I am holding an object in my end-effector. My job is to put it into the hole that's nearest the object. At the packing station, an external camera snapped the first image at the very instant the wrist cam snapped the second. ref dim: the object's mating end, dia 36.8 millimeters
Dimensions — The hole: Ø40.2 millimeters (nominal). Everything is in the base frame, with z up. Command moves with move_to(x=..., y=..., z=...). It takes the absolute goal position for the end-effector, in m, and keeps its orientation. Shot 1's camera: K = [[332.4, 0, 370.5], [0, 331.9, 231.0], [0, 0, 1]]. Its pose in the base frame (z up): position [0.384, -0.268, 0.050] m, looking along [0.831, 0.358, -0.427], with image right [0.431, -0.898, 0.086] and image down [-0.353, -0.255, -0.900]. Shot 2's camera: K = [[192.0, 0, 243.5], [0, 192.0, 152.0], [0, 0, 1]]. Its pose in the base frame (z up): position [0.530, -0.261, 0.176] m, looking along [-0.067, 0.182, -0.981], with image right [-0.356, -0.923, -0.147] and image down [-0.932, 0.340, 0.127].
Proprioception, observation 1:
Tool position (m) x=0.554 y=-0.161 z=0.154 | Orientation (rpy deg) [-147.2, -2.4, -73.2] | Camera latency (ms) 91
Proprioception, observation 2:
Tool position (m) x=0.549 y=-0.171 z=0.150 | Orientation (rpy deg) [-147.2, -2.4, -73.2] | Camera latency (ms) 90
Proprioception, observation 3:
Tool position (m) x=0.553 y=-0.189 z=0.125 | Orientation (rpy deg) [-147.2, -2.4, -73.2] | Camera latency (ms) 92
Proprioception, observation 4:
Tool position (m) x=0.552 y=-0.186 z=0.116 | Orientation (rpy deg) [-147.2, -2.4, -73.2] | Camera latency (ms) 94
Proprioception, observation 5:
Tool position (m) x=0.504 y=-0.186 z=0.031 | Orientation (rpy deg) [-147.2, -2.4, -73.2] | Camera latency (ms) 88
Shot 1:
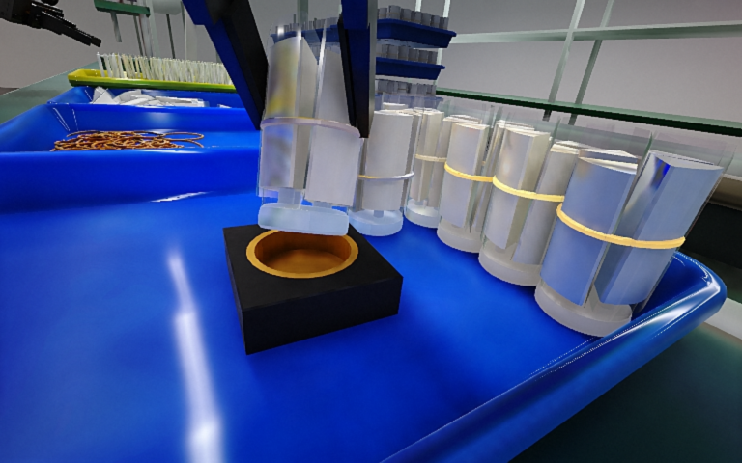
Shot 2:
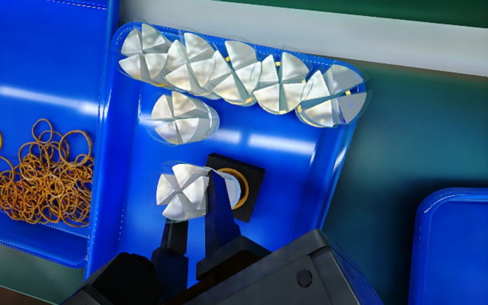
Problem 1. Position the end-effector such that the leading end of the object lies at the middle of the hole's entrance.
move_to(x=0.504, y=-0.186, z=0.023)
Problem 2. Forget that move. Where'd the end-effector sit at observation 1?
x=0.554 y=-0.161 z=0.154
